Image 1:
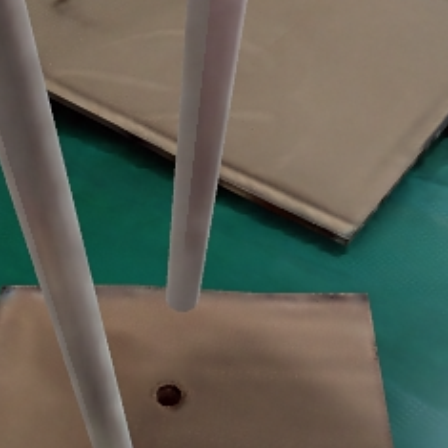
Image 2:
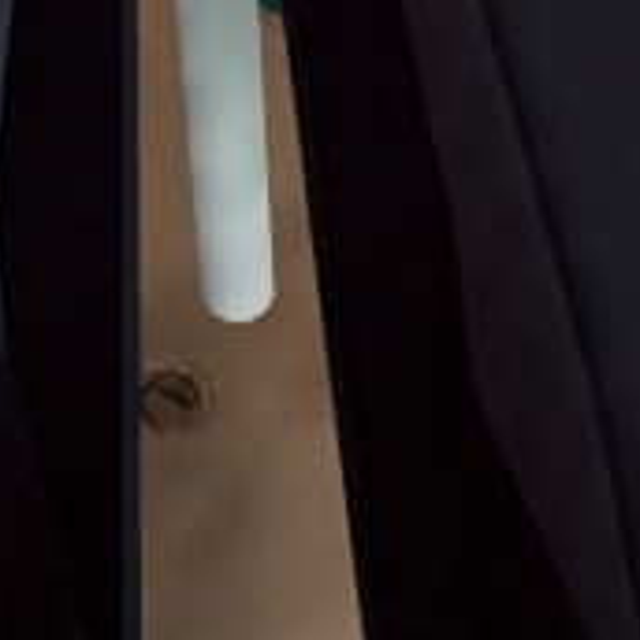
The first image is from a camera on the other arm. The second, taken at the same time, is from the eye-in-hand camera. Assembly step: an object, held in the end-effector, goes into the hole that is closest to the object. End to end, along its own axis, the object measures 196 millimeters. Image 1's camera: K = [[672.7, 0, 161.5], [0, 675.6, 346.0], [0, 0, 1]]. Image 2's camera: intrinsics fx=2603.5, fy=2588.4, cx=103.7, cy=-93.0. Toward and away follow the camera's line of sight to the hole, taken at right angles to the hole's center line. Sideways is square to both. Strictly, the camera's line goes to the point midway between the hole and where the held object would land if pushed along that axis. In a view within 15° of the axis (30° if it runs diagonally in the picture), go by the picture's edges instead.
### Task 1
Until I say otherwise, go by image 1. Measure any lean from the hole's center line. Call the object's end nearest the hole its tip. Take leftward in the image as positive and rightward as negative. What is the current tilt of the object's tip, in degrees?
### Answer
2.9°
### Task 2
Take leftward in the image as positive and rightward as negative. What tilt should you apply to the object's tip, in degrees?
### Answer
-2.9°
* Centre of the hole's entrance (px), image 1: (168, 395)
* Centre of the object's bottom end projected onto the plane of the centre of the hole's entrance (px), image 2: (166, 426)
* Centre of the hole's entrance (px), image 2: (171, 396)
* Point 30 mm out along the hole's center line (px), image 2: (268, 215)
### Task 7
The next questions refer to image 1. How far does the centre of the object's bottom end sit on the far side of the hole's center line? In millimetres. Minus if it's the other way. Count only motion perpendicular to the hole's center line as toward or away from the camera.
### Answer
0.7
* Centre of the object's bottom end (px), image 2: (238, 295)
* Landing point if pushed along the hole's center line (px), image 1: (182, 392)
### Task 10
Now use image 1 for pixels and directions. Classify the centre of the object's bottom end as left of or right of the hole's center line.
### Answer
Right
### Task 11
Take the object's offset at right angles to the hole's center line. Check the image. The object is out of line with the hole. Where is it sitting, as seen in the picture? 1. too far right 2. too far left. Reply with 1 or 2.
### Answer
1
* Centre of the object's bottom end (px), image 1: (181, 299)
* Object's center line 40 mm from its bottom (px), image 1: (206, 90)
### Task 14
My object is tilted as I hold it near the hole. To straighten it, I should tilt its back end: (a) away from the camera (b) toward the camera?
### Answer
a
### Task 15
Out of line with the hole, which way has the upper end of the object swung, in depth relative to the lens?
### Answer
Toward the lens
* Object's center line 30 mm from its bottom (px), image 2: (219, 39)
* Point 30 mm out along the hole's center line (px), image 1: (164, 267)
